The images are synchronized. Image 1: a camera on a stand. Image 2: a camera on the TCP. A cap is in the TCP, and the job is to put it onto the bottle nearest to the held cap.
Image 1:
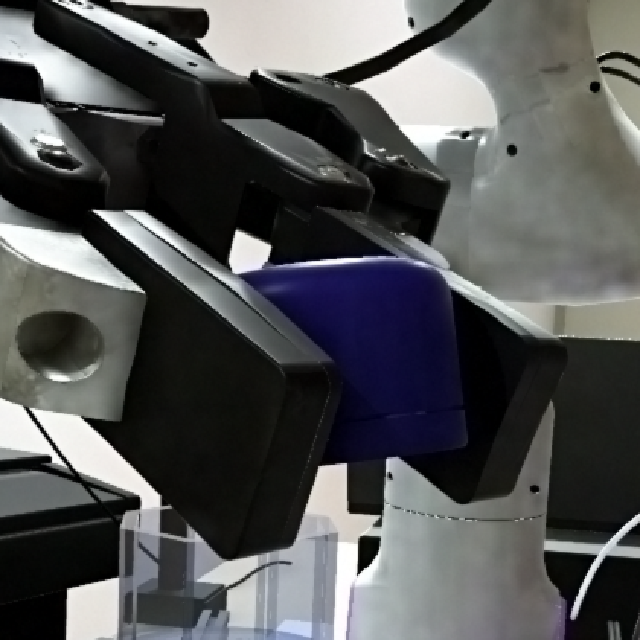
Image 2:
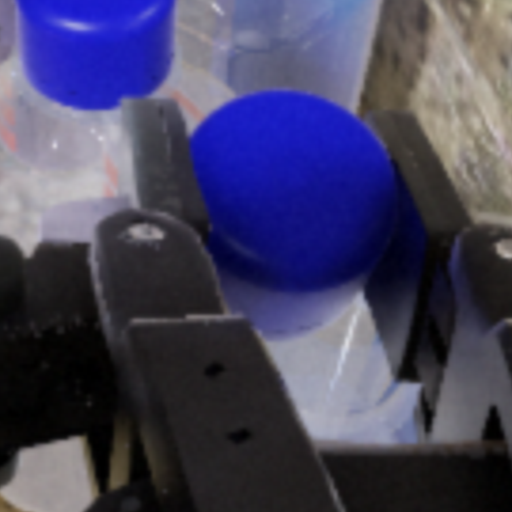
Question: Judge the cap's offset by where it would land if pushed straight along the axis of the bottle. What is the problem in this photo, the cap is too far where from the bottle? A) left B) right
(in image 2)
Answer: A
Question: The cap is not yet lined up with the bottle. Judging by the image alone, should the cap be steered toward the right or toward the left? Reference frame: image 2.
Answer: Toward the right
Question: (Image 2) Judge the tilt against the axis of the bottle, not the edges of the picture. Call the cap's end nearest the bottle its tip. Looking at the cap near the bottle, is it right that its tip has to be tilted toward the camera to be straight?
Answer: Yes
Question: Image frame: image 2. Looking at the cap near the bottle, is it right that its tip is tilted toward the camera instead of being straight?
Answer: No
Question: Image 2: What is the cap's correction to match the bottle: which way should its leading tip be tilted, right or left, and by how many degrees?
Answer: Right, 5.9 degrees
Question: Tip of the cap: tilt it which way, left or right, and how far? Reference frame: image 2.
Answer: 5.9° to the right
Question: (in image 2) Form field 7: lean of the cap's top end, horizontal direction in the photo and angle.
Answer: Right, 5.9°
